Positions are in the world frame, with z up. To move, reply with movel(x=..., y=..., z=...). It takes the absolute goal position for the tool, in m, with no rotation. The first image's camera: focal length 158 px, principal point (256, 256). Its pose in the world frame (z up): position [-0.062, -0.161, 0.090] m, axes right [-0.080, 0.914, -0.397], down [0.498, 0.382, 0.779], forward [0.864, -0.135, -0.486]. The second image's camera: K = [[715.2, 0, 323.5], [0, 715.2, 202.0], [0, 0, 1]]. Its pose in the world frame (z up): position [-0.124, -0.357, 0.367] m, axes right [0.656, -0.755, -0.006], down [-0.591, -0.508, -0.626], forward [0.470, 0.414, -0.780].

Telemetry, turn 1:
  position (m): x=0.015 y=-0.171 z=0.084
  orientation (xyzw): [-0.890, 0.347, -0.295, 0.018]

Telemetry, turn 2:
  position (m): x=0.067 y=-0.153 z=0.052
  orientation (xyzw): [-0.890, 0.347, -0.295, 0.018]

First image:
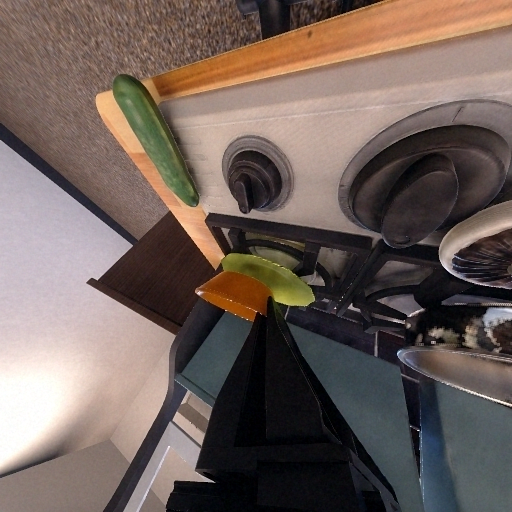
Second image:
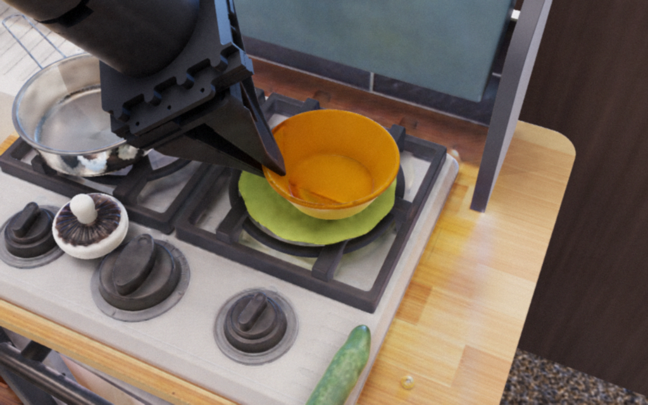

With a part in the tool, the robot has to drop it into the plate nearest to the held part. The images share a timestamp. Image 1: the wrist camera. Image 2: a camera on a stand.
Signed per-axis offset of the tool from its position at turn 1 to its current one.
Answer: x=0.052 y=0.018 z=-0.032
